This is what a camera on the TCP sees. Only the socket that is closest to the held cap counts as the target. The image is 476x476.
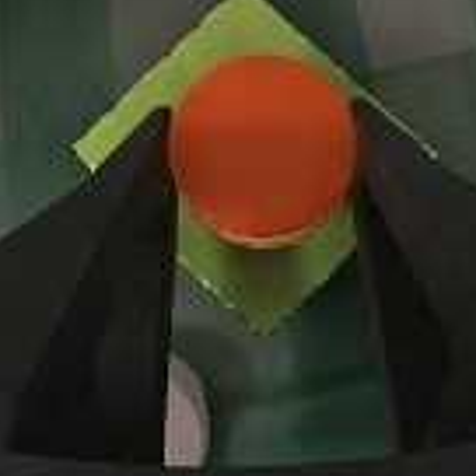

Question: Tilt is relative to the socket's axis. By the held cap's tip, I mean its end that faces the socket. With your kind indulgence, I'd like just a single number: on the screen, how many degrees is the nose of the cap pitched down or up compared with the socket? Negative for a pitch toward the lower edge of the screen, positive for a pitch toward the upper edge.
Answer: -6°
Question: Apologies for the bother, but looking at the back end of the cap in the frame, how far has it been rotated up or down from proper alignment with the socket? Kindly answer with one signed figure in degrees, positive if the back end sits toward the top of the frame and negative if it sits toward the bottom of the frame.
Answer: +6°
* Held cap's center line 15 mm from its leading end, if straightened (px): (262, 152)
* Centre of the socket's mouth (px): (263, 162)
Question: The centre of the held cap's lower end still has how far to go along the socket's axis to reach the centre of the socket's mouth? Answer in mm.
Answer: Unclear when looking along the axis: about 1 to 15 mm. A side view would help.
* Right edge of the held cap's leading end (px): (350, 160)
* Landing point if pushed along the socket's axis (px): (262, 164)
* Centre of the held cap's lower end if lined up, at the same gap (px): (263, 158)
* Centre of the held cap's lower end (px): (262, 161)
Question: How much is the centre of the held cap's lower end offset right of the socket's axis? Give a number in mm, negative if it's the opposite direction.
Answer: -0.2
